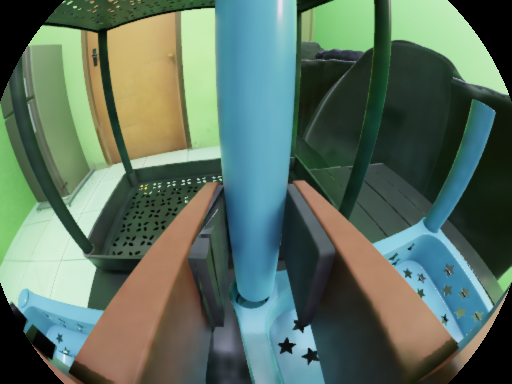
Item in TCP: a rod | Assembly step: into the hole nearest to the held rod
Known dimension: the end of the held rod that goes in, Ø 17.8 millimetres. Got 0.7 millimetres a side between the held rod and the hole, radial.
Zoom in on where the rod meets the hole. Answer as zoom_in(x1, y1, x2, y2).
zoom_in(190, 200, 340, 350)
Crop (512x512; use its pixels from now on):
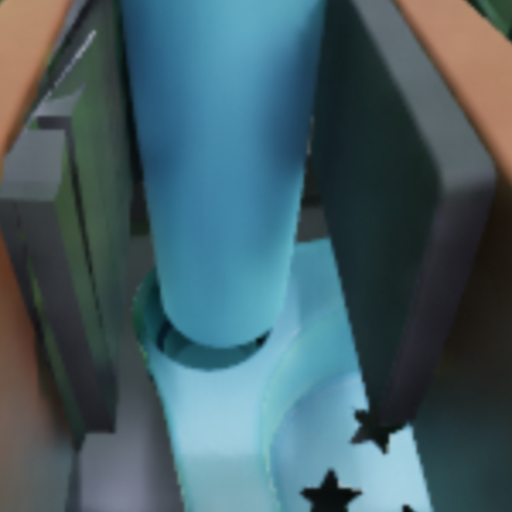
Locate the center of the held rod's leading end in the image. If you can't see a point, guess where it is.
(223, 299)
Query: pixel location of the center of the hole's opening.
(209, 310)
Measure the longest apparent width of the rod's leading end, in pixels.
120
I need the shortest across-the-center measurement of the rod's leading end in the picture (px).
98
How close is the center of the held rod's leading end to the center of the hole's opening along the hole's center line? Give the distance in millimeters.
3.7 mm
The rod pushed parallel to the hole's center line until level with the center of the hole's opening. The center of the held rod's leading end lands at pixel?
(223, 308)
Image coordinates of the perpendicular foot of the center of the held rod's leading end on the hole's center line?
(208, 301)
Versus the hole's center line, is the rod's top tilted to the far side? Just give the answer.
yes
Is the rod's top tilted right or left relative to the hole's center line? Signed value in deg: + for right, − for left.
0
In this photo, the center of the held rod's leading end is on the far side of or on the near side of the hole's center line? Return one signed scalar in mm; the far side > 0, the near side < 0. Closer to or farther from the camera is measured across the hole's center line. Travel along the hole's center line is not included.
0.3
